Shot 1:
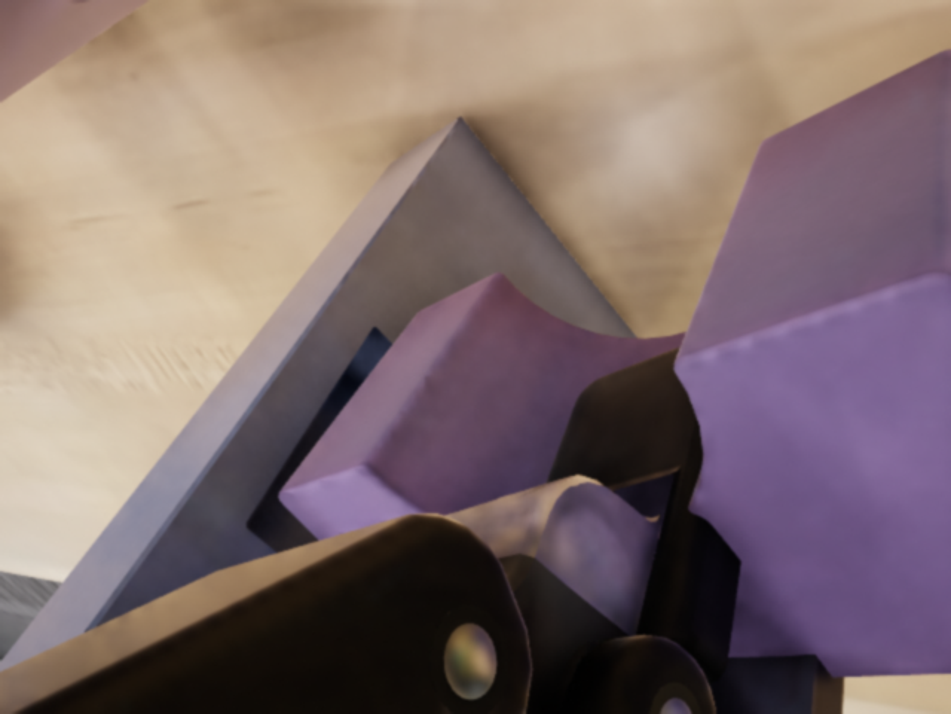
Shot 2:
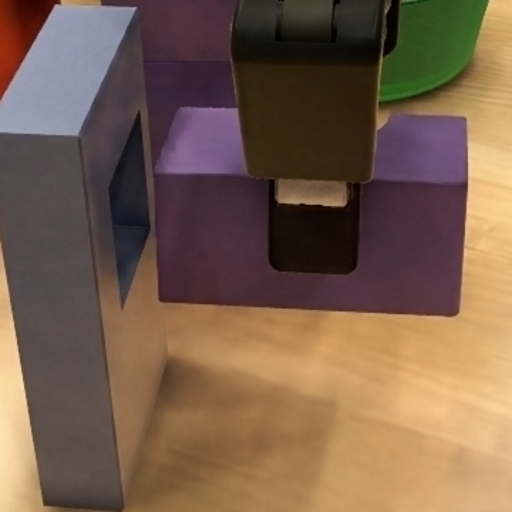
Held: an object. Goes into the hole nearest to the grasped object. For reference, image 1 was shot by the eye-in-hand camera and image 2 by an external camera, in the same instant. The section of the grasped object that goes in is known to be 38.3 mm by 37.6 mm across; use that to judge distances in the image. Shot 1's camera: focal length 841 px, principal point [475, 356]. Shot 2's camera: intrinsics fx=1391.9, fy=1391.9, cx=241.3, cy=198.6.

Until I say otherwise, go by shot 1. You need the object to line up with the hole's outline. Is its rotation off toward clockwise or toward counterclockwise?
It's off toward clockwise.
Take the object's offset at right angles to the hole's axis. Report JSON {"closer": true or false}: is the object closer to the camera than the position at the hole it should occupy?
{"closer": true}
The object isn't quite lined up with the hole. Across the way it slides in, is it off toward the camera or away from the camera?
toward
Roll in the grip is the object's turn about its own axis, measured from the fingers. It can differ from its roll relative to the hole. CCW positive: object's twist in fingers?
-5°
